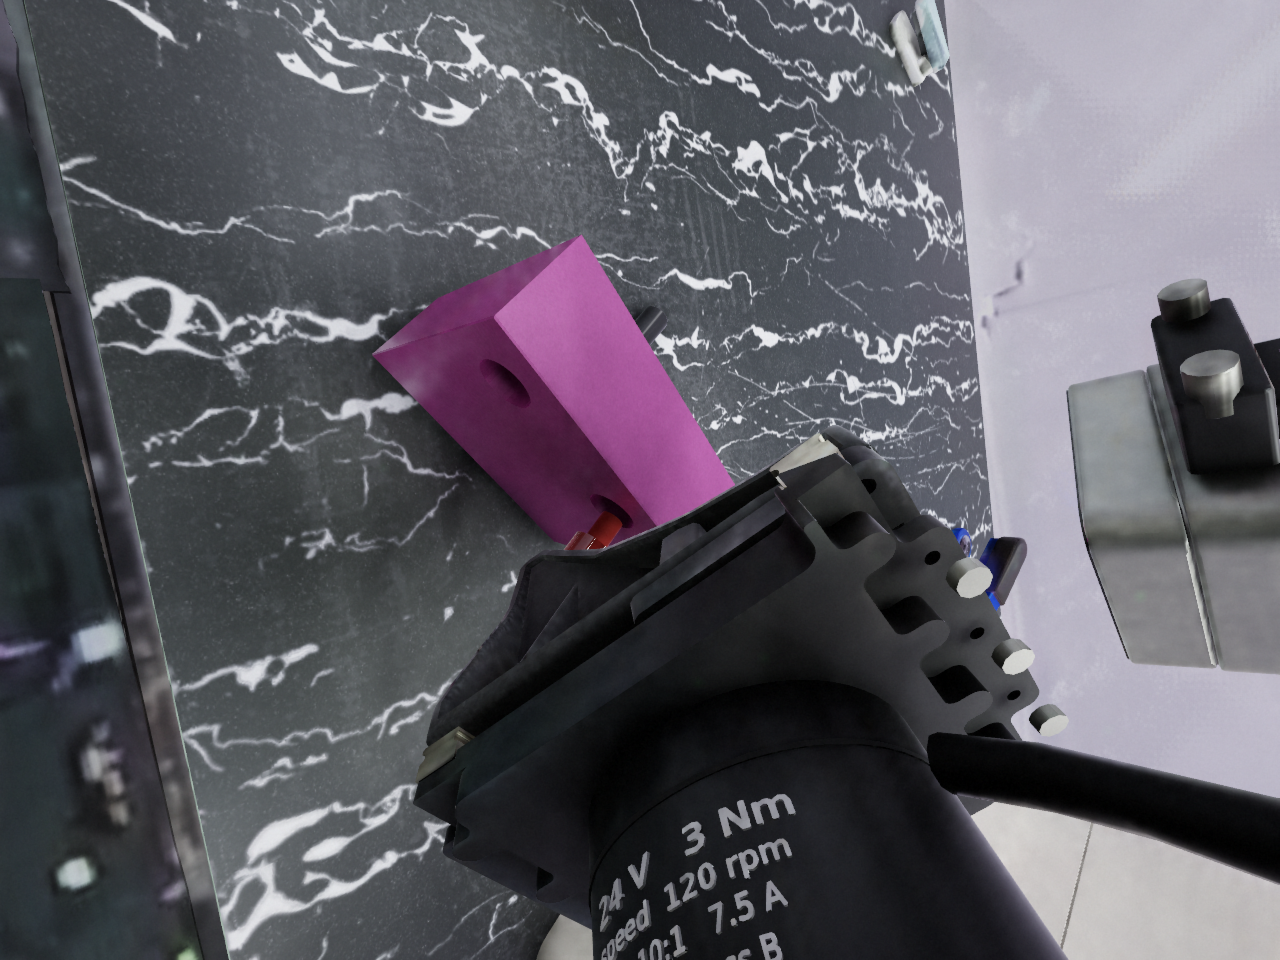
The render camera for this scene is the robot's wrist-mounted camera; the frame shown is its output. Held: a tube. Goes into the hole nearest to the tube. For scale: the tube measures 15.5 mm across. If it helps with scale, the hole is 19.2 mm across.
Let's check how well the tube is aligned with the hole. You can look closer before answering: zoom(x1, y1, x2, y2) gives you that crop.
zoom(560, 460, 660, 560)
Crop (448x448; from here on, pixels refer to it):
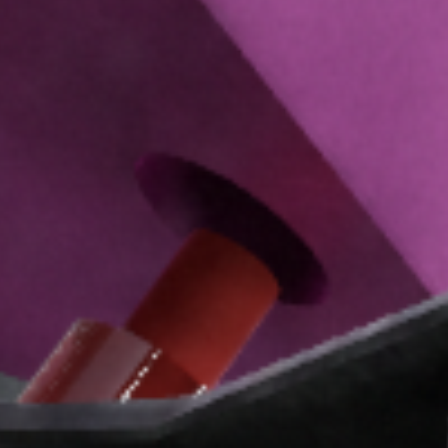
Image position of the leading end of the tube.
(234, 264)
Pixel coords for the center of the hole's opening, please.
(231, 231)
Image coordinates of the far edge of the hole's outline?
(209, 262)
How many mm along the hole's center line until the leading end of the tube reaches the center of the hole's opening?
1.0 mm
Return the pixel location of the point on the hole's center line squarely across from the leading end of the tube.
(224, 240)
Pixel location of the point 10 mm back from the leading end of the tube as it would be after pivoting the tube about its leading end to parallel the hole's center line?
(165, 359)
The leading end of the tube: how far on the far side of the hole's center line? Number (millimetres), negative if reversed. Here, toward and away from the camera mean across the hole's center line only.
+3.4
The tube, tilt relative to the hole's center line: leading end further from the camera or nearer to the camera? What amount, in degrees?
further, 1.2°
